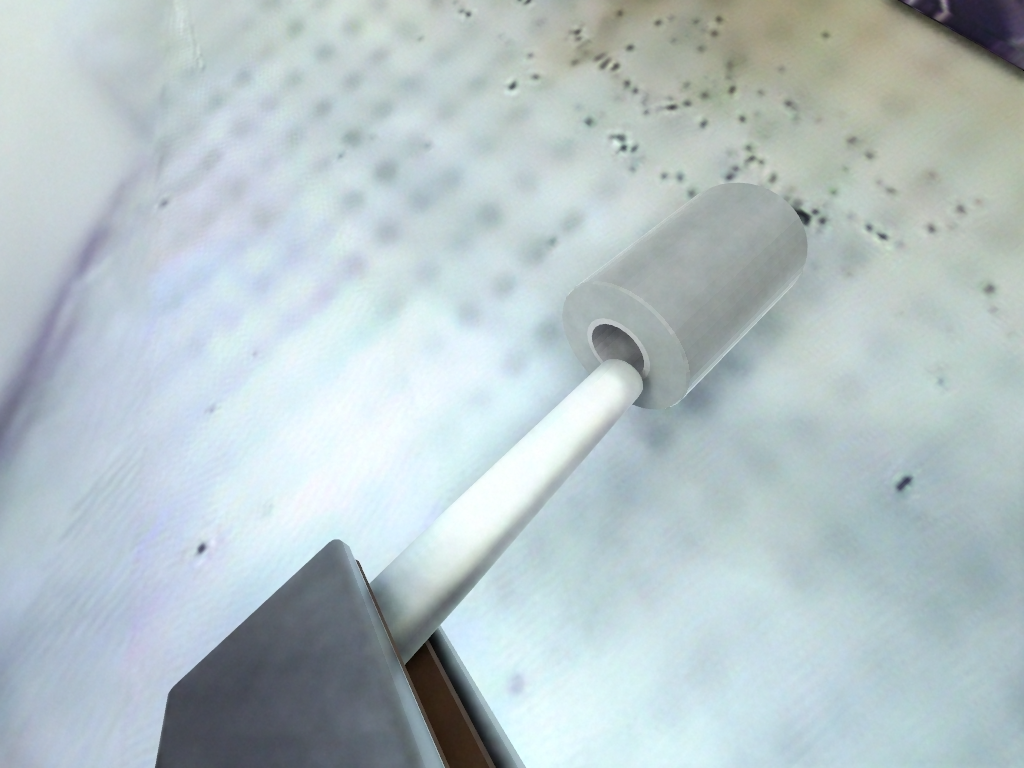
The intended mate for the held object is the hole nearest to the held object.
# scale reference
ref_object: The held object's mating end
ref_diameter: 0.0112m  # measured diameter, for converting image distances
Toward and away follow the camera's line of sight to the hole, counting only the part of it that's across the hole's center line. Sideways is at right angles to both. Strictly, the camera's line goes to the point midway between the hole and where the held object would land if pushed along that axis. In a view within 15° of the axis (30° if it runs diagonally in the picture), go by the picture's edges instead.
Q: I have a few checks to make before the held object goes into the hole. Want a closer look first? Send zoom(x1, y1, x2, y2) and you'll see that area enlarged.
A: zoom(480, 230, 750, 500)
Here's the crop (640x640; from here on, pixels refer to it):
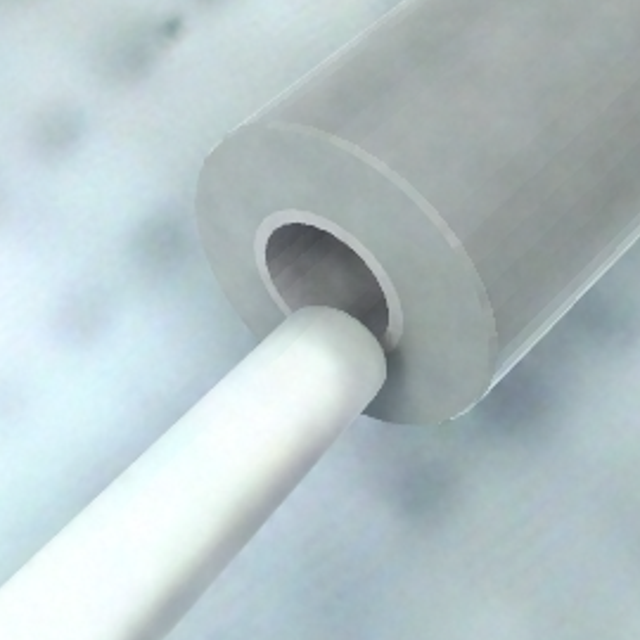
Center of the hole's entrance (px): [323, 286]
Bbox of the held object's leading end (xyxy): [298, 297, 394, 383]
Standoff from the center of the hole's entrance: 1.4 mm
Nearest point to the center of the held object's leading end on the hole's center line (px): [313, 296]
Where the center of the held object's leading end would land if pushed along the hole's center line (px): [354, 332]
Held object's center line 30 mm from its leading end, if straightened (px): [98, 568]
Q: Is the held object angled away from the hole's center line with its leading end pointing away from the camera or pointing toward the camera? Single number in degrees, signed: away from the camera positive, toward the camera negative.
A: 0
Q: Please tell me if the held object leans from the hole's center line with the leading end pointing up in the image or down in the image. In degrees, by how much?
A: Up, 3 degrees
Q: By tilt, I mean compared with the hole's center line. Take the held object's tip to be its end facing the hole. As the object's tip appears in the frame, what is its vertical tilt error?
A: Tip tilted up
